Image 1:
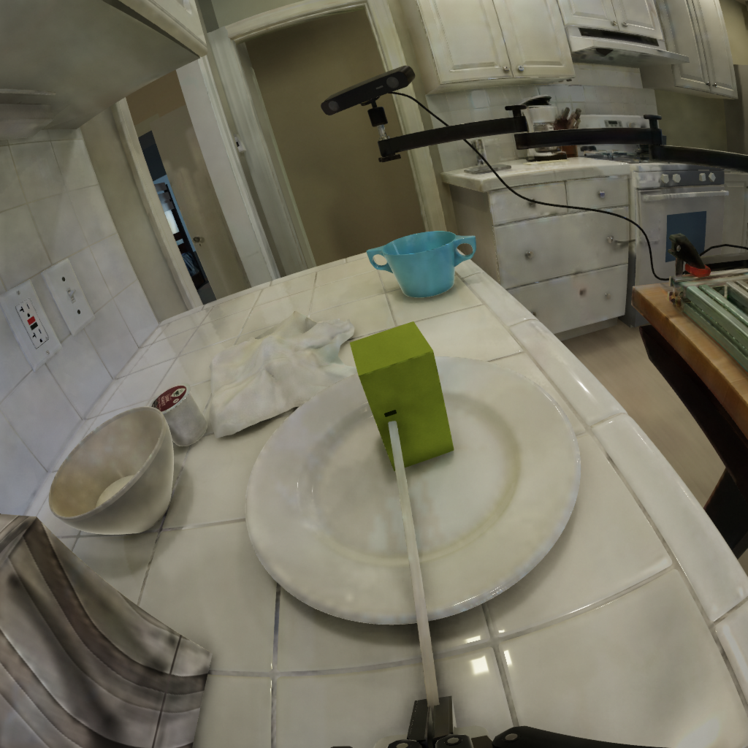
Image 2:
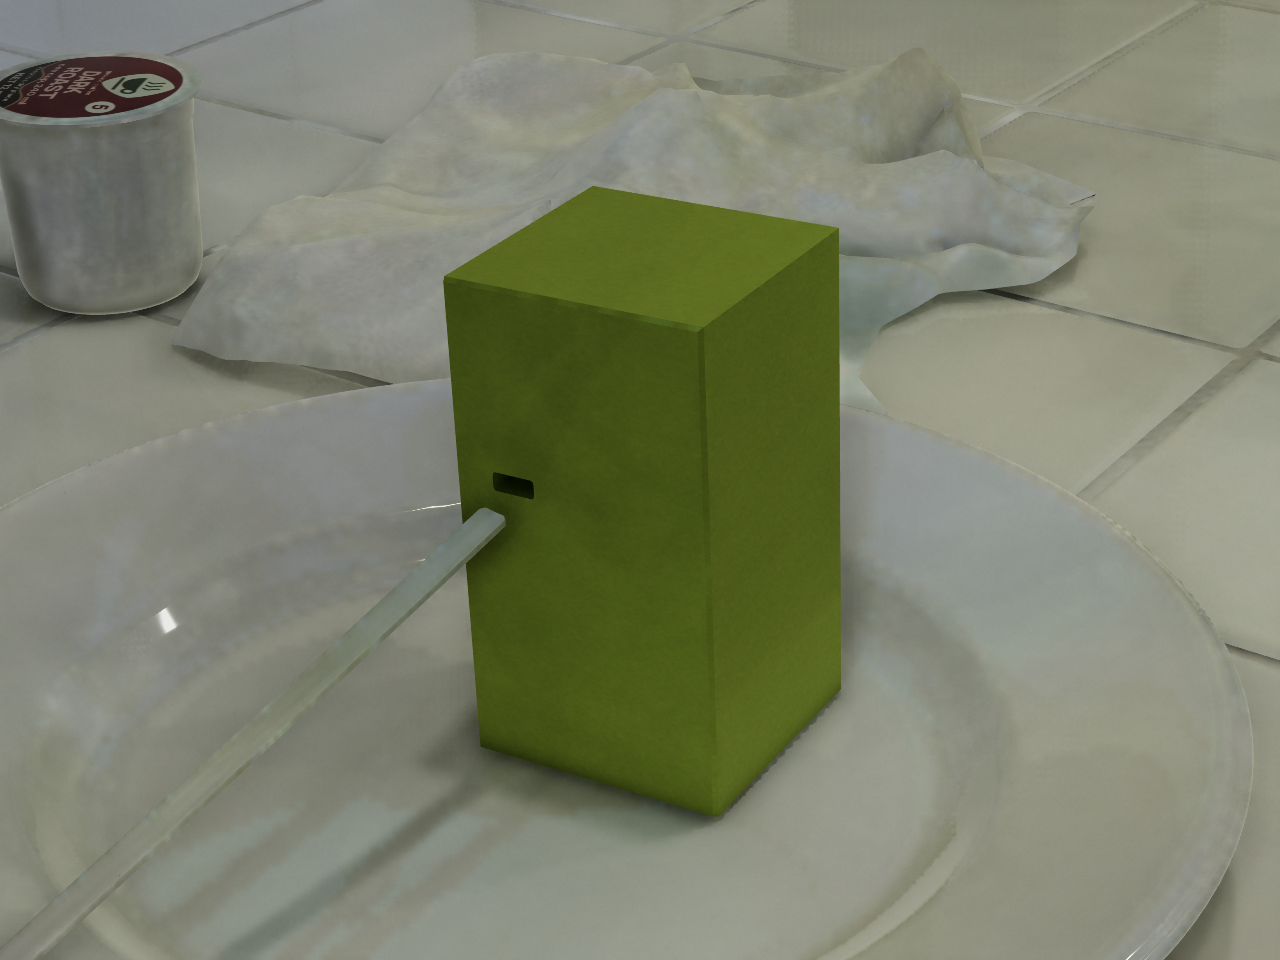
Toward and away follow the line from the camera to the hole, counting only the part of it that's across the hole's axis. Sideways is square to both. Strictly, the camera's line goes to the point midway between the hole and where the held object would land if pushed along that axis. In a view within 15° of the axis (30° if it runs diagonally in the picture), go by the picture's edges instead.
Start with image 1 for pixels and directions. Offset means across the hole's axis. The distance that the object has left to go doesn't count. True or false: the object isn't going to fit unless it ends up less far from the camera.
True

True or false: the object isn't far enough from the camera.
False

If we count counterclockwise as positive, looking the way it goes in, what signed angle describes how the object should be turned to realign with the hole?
6°

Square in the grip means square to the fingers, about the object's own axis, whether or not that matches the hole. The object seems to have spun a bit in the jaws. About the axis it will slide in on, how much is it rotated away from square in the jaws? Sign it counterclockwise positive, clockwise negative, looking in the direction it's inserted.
-4°

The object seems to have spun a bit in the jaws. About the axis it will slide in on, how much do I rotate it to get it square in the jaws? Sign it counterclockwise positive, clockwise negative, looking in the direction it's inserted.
4°

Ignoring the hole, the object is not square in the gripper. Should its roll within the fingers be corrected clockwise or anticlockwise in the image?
Anticlockwise

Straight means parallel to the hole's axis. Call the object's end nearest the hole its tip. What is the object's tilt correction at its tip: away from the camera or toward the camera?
The tip needs 14° away from the camera.

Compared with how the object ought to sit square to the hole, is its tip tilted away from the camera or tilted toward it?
Toward it

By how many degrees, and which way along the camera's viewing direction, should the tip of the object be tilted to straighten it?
14° away from the camera

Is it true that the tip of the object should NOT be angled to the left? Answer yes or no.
no
